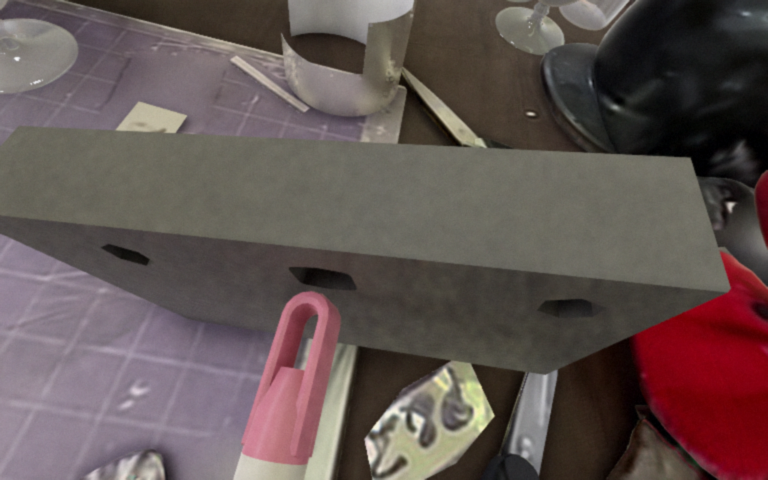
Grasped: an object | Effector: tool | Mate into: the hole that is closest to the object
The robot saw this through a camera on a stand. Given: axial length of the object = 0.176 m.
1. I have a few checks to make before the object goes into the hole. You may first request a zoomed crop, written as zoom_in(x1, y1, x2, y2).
zoom_in(160, 200, 440, 480)
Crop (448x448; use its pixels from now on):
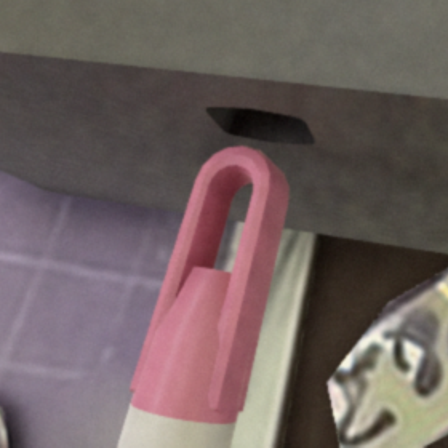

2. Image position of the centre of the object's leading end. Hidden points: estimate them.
[253, 152]

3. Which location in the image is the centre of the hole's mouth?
[261, 126]

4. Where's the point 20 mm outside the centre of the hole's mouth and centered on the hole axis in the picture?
[223, 269]

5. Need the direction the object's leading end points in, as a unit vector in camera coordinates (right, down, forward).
[0.17, -0.88, 0.45]

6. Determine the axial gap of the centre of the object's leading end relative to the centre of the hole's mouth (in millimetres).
3.2

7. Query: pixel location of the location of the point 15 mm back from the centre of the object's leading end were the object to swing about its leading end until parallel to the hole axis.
[225, 257]

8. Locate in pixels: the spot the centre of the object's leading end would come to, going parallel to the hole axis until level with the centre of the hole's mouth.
[258, 132]

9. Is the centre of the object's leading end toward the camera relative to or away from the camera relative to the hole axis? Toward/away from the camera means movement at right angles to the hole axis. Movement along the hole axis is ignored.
Away

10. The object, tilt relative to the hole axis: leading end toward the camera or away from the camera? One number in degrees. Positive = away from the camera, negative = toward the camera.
0
